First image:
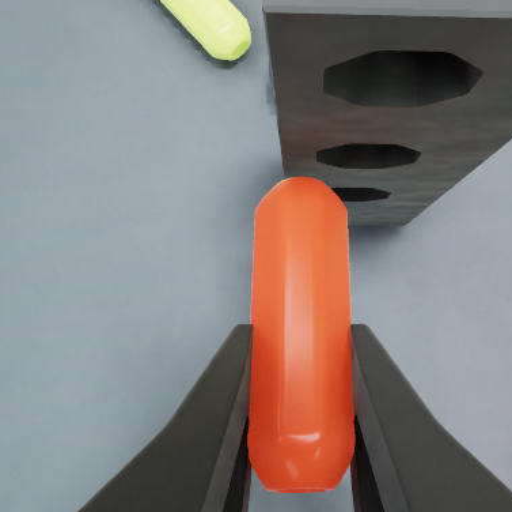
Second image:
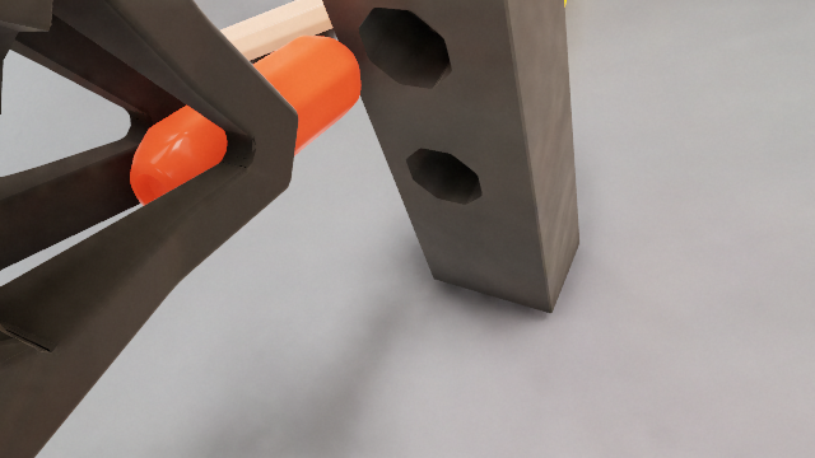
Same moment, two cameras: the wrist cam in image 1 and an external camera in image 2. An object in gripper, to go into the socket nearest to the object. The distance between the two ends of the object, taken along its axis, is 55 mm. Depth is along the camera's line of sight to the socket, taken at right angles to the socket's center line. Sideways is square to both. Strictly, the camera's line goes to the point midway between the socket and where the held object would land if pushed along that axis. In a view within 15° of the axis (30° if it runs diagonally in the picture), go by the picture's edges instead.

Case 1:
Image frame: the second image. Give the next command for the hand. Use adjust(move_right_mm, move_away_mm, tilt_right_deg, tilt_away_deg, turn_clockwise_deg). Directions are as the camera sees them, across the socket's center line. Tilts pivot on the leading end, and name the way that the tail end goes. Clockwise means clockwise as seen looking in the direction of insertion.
adjust(9.7, -9.2, 12, 15, 0)
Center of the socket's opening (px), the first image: (367, 157)
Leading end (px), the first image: (301, 189)
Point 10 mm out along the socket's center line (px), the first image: (367, 205)
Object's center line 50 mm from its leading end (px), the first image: (300, 459)
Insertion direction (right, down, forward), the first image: [0.01, -0.98, 0.20]
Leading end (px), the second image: (338, 65)
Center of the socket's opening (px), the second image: (404, 49)
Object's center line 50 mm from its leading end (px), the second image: (175, 181)
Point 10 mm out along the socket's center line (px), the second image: (383, 81)
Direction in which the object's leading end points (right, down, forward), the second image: [0.48, -0.56, 0.68]
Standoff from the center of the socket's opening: 6.9 mm
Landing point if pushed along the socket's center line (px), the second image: (353, 45)
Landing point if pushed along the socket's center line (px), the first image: (301, 156)
